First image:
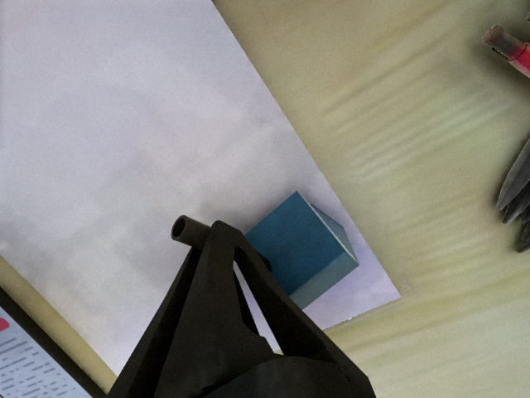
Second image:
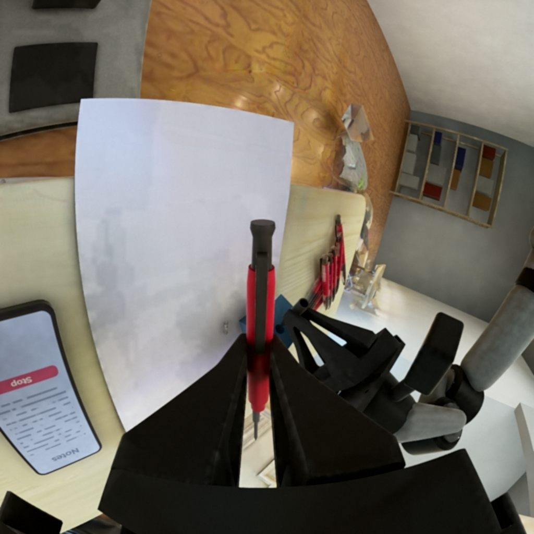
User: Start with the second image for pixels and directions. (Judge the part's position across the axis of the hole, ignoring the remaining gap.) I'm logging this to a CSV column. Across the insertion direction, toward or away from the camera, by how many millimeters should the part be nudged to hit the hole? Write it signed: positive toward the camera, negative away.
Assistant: 3.9

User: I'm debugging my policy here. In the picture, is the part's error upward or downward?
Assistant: Upward

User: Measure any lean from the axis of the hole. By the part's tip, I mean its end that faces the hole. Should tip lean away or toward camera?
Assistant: toward

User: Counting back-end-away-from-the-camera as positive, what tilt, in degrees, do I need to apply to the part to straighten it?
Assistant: 11 degrees

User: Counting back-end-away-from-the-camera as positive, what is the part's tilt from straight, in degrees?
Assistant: -11 degrees
